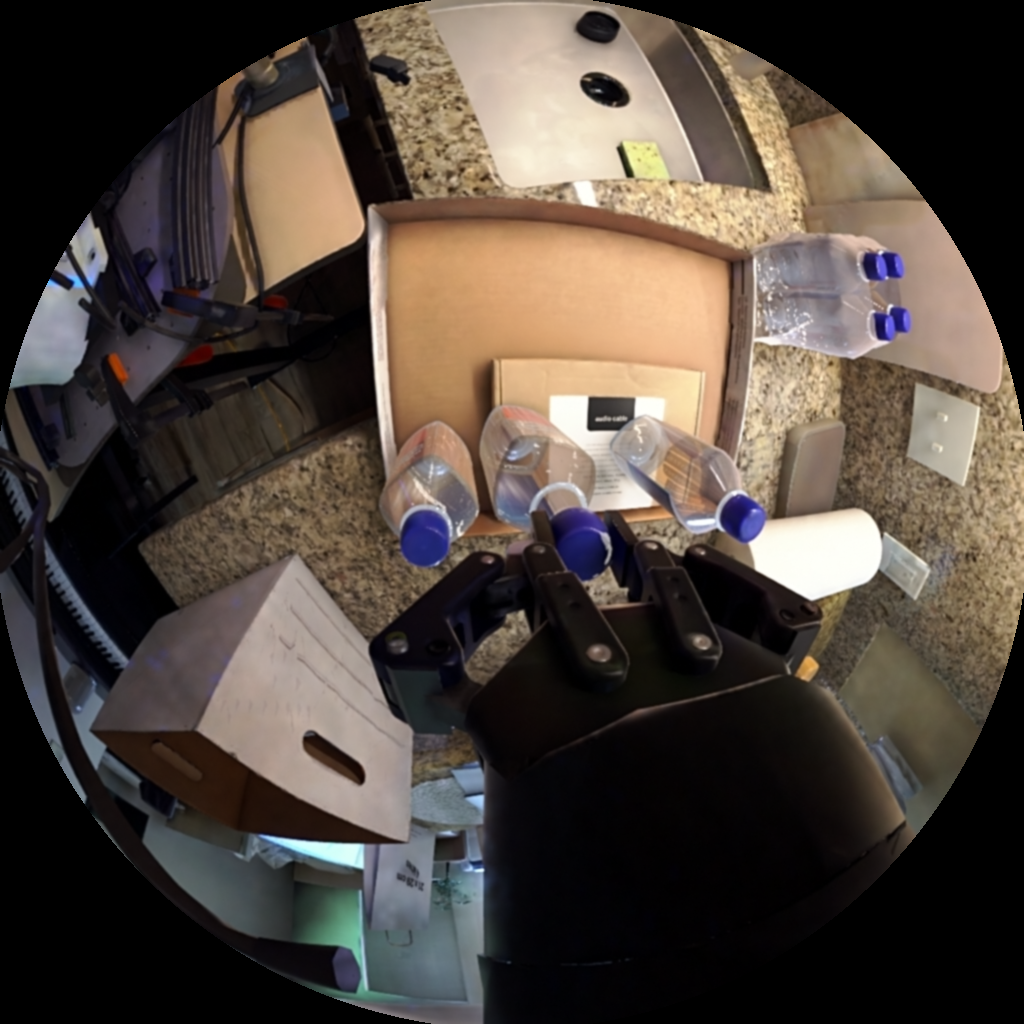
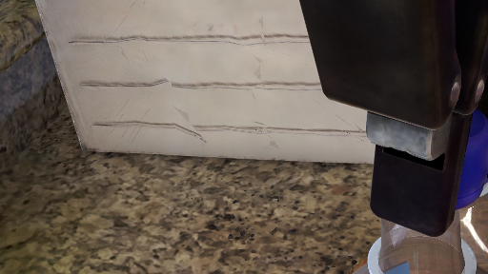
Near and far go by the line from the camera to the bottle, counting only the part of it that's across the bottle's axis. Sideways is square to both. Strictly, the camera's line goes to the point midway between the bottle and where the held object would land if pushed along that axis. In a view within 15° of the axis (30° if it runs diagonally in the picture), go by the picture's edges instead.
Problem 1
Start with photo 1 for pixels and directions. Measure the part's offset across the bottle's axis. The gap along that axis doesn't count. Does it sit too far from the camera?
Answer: No.
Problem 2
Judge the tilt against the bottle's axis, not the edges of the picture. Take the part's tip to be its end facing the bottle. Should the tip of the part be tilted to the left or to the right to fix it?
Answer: The tip should be tilted to the left.
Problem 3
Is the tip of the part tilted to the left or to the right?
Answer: The tip is tilted to the right.
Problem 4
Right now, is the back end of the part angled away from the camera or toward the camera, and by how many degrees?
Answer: Toward the camera, 8 degrees
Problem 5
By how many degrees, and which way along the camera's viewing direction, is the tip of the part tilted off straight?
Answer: 8° away from the camera
